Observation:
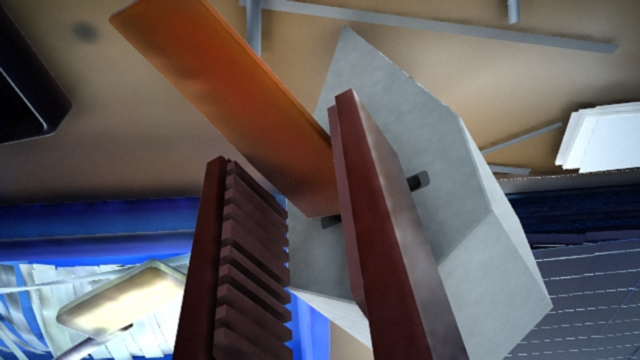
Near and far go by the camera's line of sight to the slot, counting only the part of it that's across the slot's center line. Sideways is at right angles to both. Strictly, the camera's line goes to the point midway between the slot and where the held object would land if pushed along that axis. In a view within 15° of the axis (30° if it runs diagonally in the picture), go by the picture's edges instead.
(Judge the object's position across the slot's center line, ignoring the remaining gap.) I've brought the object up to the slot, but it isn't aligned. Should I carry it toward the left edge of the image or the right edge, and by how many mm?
The right edge, 5.7 mm
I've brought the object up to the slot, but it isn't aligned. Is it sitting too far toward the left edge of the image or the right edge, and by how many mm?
The left edge, 5.7 mm
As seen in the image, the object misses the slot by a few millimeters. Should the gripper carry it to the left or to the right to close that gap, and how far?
To the right, 5.7 mm
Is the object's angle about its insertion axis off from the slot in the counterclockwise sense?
No.
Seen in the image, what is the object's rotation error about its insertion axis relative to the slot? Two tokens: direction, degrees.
clockwise 17
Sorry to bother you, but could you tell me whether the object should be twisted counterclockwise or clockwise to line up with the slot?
Counterclockwise
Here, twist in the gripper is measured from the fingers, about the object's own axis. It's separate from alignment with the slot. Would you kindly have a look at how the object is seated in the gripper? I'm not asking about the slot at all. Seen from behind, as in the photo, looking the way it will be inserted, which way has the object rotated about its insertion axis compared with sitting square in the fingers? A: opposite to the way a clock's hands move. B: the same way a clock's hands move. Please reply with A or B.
B
